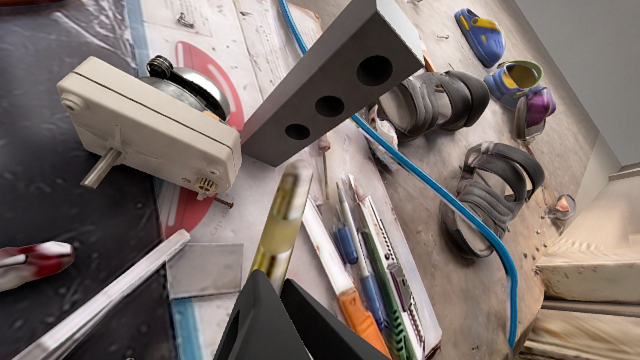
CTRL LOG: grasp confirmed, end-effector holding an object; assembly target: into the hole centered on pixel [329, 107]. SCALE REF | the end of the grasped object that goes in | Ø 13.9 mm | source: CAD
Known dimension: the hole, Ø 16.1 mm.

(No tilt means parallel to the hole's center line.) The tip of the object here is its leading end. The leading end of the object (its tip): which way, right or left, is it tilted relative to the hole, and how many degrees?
Right, 9°
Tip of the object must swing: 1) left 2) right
1
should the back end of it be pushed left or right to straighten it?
right
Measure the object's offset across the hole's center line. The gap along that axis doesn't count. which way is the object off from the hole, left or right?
left
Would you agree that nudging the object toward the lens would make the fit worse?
No
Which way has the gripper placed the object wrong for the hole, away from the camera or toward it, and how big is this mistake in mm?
Away from the camera, 2.8 mm.
